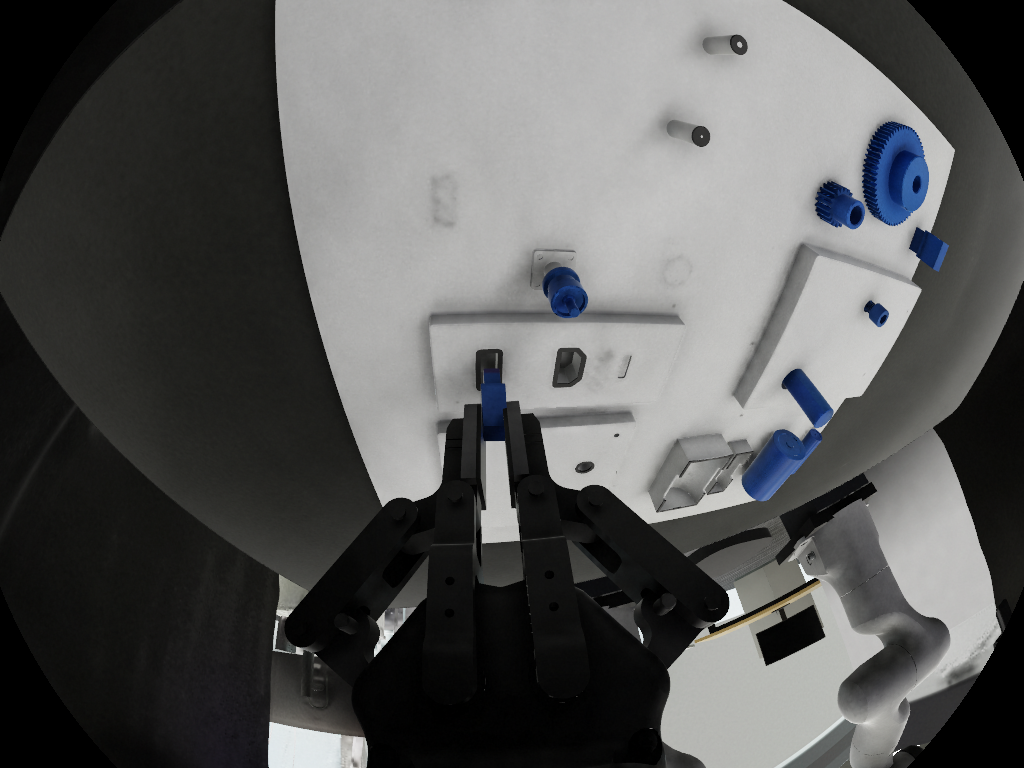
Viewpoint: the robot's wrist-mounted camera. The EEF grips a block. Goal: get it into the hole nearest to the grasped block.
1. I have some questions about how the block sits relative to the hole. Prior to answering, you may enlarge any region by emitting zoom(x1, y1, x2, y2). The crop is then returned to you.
zoom(420, 320, 550, 450)
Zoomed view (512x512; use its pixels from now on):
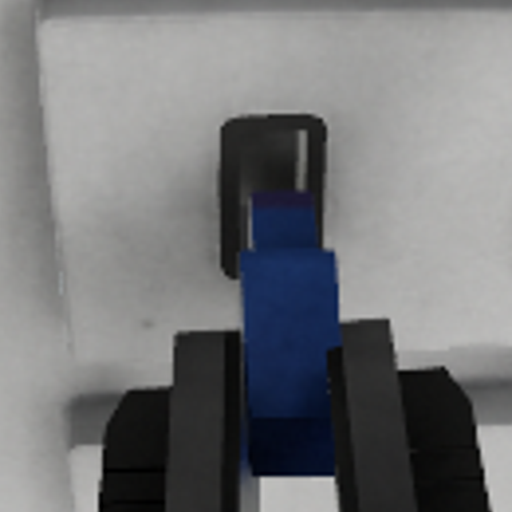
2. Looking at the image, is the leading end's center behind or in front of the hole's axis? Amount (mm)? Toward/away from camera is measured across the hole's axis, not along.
in front, 0.1 mm
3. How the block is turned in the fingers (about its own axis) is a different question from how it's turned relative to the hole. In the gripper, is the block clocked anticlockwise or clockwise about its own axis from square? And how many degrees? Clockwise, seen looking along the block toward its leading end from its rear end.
clockwise, 5.7°
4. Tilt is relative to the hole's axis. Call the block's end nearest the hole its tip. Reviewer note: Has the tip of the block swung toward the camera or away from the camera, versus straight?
The tip has swung 4.2° toward the camera.
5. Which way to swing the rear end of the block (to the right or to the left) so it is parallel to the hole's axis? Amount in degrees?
right, 1.3°
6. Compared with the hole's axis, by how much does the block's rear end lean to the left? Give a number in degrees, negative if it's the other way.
1.3
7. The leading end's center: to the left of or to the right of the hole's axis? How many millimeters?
right, 0.1 mm
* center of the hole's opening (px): [272, 200]
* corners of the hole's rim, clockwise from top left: [238, 132], [308, 130], [303, 263], [239, 266]
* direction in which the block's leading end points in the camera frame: [-0.09, -0.72, 0.69]
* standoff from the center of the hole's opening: 8.4 mm
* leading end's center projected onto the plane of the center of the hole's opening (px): [273, 200]
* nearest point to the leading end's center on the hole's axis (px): [277, 249]
